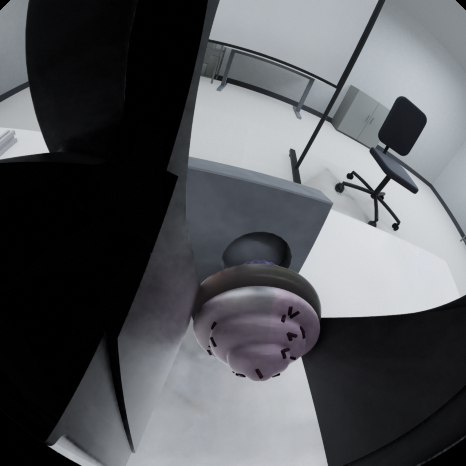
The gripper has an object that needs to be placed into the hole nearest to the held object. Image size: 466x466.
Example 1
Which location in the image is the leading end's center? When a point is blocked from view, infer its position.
(258, 283)

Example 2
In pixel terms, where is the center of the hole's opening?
(257, 262)

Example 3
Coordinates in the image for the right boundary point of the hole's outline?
(291, 254)

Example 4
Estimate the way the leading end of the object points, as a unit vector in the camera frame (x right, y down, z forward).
[0.07, -0.43, 0.90]

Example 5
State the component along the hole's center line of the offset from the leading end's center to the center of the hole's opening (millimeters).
20 mm

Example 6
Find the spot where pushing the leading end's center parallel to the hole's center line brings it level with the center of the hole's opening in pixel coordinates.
(253, 259)

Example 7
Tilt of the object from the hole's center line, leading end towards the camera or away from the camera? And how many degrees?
away, 7°

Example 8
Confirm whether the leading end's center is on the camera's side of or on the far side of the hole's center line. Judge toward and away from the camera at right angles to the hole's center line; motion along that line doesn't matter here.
camera's side

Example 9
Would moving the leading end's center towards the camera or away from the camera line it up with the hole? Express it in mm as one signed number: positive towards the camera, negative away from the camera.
-3

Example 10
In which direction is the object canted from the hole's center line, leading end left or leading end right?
right

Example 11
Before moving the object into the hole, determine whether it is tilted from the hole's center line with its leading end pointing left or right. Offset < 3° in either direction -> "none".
right

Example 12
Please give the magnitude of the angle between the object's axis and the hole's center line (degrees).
9°
